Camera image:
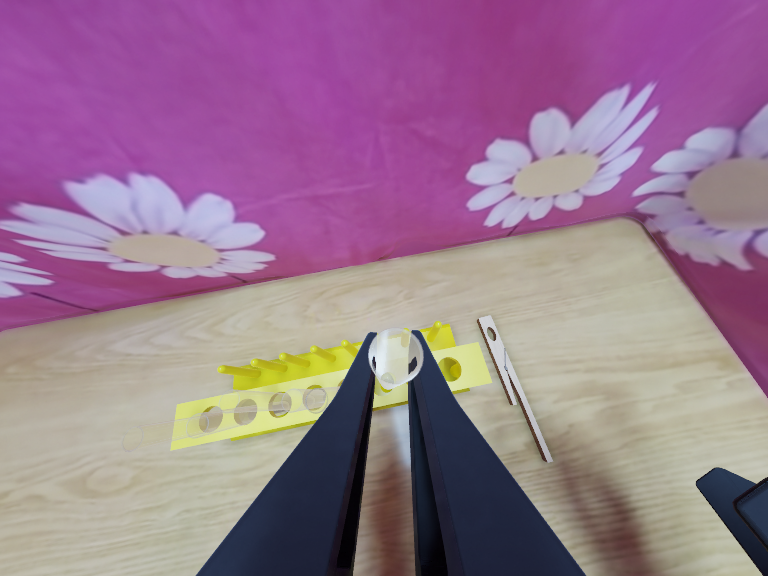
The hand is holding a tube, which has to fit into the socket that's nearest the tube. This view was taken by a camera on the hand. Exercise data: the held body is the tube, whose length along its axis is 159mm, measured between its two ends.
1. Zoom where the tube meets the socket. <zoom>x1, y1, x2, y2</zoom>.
<zoom>320, 320, 420, 420</zoom>
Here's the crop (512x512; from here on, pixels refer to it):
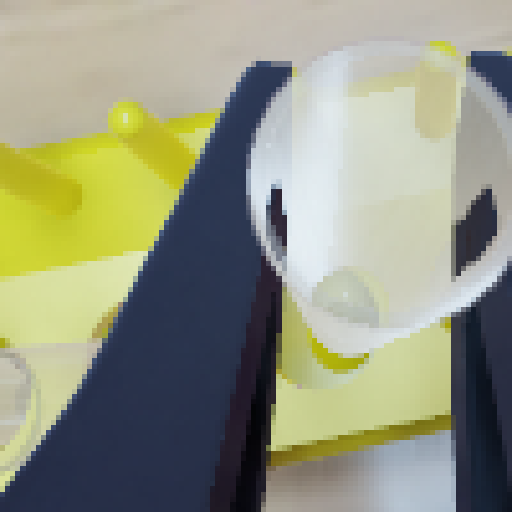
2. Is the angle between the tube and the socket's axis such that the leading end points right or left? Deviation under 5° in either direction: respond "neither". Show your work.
Leading end at (349, 312)
50 mm back along its center line: (354, 297)
If it were straight, that would be at (330, 294)
The difference has a component of 23.3 px right
At about 7.76 px/mm, that's 23.3 / 7.76 = 3.0 mm
Its back end leans asin(3.0 / 50) = 3° that way, so its leading end points left
Final answer: neither
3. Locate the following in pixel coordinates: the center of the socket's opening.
(318, 323)
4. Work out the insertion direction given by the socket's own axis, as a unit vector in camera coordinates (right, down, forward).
[0.06, 0.40, 0.92]
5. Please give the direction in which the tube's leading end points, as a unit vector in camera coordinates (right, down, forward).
[0.00, 0.39, 0.92]
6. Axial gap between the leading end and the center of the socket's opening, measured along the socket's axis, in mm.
Can't tell exactly from nearly end-on: roughly 3 to 28 mm. A side view would settle it.
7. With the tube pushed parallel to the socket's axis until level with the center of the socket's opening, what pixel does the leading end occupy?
(355, 318)
